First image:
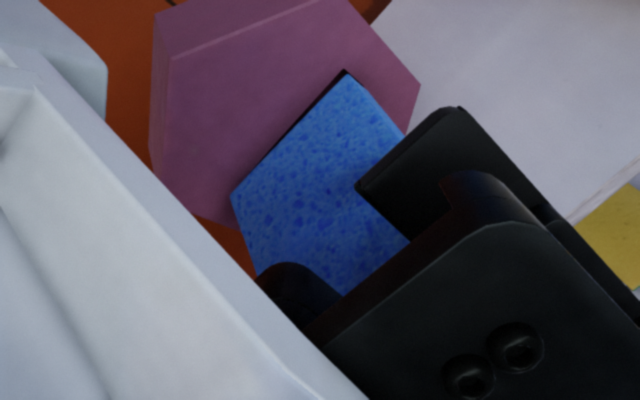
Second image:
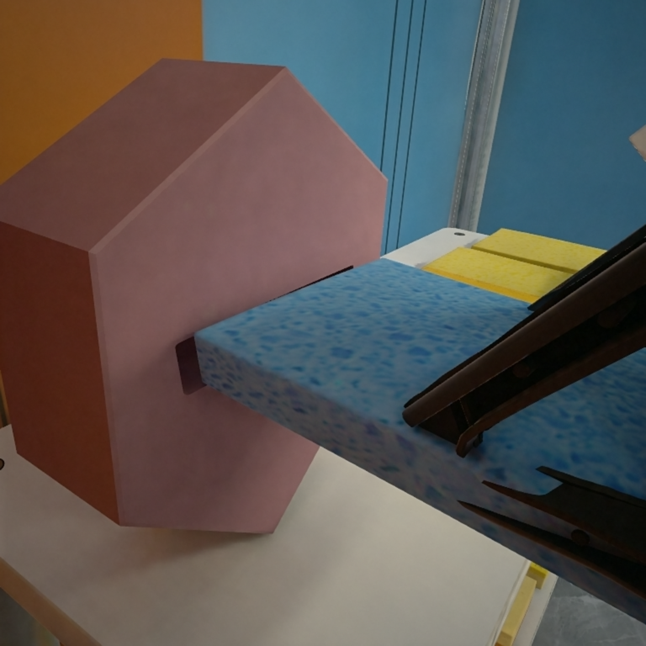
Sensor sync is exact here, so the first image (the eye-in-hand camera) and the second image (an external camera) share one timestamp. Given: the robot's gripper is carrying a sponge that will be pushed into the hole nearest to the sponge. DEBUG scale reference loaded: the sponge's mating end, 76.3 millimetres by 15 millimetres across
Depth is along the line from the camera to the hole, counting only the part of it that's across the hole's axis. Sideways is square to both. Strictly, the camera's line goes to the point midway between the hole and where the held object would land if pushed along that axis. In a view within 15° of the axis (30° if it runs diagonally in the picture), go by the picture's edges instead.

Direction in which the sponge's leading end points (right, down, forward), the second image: [-0.78, -0.32, 0.54]
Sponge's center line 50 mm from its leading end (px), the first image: x=337, y=227
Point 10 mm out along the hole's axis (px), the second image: x=308, y=331
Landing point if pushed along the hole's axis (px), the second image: x=281, y=304
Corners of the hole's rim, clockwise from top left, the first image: x=343, y=67, x=364, y=86, x=255, y=203, x=231, y=192
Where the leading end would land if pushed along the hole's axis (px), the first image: x=288, y=135
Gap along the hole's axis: 6.6 mm
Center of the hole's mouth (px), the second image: x=280, y=321
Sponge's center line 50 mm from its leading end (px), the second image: x=468, y=377

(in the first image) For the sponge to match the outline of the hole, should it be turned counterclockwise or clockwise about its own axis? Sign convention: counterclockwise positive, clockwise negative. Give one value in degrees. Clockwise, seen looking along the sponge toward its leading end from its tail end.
-1

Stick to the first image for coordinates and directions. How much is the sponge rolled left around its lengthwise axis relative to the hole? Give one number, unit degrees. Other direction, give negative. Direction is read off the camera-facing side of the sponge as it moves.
1
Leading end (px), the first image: x=293, y=143

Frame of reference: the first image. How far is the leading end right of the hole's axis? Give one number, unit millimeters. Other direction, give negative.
-1.4

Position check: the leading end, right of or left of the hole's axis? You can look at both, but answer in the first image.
Left

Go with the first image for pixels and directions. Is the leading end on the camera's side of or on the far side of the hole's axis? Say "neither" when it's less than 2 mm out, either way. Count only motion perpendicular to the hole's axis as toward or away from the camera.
Camera's side

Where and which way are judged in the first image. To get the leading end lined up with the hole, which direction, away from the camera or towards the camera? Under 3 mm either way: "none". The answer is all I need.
Away
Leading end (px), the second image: x=300, y=310
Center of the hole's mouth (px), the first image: x=295, y=141

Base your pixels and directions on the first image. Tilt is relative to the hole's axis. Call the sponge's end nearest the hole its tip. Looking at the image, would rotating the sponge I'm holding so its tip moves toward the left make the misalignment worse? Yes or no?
No

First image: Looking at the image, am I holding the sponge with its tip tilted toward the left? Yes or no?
No

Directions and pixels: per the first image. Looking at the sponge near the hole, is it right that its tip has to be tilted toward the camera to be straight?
No

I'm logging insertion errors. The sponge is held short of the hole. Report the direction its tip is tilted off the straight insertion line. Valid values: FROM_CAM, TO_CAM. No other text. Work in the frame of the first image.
TO_CAM
